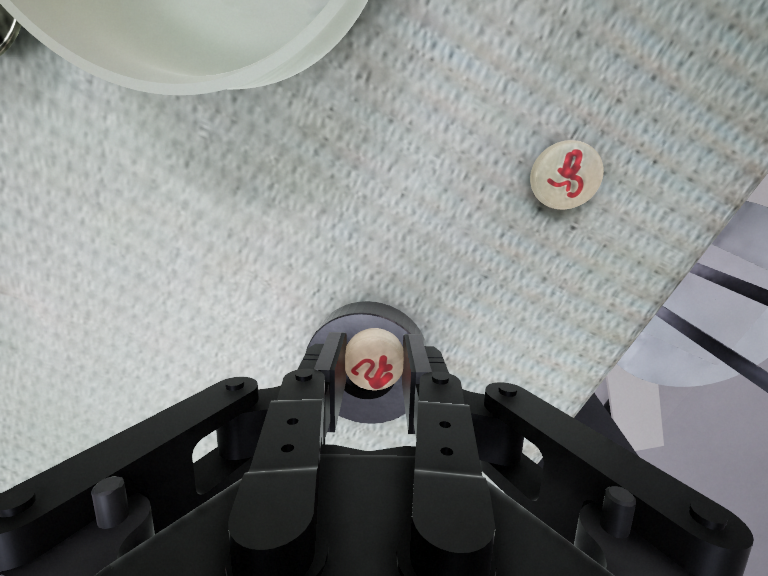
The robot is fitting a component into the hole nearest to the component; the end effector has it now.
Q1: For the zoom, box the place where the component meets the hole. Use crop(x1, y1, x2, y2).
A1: crop(280, 280, 460, 460)
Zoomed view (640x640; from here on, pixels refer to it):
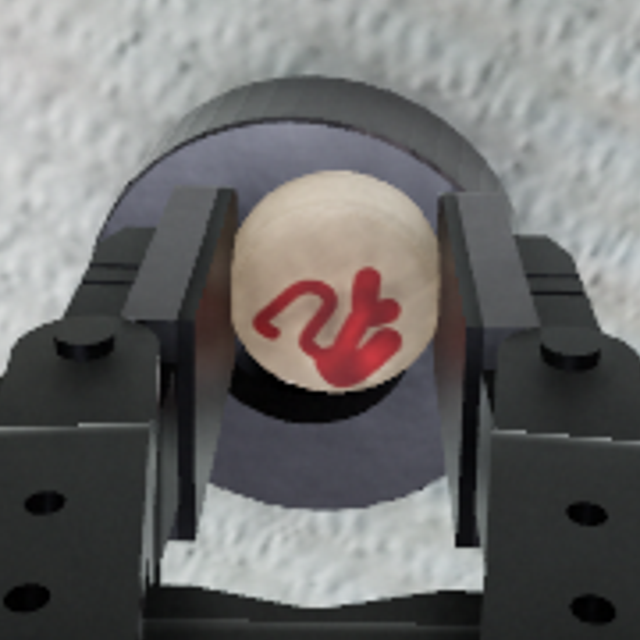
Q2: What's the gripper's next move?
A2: Tilt the component's tail end 7° to the left, pivoting on its leading end. Move the component 1.7 mm to the left and 14.9 mm further from the camera. Then push it straight in.
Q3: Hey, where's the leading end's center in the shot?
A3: (337, 258)
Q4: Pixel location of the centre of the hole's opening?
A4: (301, 326)
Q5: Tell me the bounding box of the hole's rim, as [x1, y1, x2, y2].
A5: [190, 223, 414, 423]
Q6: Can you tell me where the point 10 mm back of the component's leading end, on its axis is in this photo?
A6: (334, 301)
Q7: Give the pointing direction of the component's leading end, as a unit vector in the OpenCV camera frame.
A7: [0.00, -0.33, 0.94]
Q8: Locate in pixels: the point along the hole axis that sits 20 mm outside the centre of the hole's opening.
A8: (272, 416)
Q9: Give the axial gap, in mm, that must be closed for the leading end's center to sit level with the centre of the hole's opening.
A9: 7.4 mm
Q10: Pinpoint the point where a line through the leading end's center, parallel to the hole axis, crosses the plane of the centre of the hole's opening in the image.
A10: (345, 230)
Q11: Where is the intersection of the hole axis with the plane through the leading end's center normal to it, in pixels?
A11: (291, 357)
